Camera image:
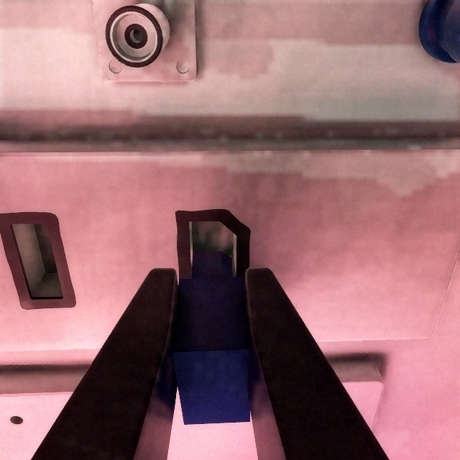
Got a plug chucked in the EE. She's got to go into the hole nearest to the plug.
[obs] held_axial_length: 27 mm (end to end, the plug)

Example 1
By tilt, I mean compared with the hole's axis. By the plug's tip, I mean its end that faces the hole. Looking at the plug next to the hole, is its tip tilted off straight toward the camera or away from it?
Its tip is tilted off toward the camera.
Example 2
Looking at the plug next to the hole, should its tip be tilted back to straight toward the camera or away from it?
Its tip should be tilted back away from the camera.
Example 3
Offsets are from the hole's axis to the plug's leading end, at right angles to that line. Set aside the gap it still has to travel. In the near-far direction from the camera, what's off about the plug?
It's too far from the camera.
